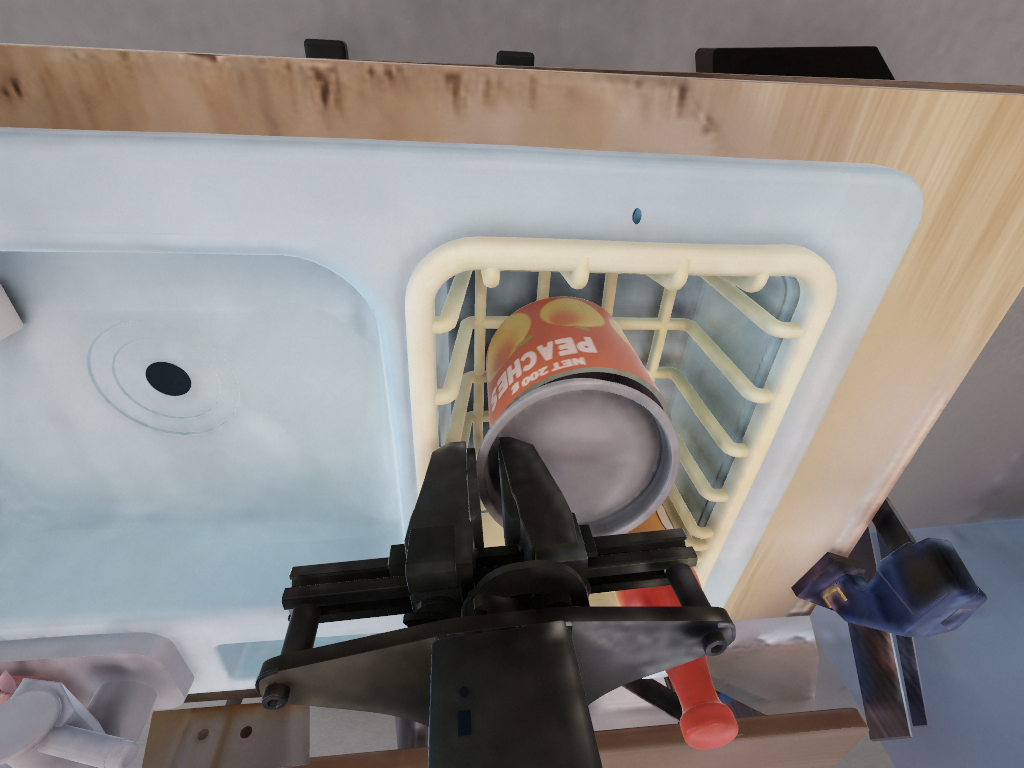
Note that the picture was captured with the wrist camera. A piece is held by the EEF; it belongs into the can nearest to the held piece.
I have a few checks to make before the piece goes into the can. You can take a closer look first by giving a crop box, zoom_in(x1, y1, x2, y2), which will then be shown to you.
zoom_in(370, 280, 690, 600)
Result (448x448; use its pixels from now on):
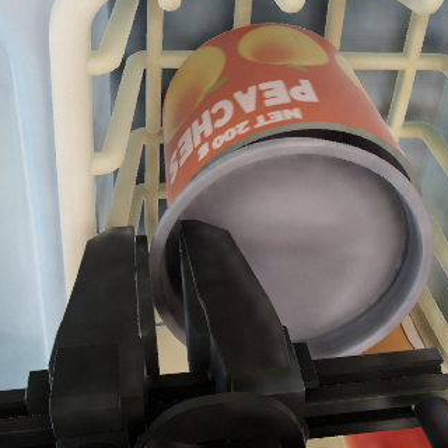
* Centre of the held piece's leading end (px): (285, 247)
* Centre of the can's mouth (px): (296, 229)
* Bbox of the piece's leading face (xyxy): [161, 137, 408, 340]
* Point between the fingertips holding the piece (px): (164, 261)
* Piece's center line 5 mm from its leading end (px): (289, 260)
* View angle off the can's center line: 43.3 degrees
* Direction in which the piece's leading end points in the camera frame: [-0.07, -0.47, 0.88]
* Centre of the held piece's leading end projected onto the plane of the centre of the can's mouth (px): (279, 226)
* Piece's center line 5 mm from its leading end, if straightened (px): (289, 262)
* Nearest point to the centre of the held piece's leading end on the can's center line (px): (303, 251)

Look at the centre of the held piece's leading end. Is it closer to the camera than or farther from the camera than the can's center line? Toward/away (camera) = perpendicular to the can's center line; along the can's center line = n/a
Closer

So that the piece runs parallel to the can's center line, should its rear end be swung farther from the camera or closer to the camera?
Farther

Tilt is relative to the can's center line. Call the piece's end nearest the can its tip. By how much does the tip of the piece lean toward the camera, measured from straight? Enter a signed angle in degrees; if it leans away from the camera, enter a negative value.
-6.5°
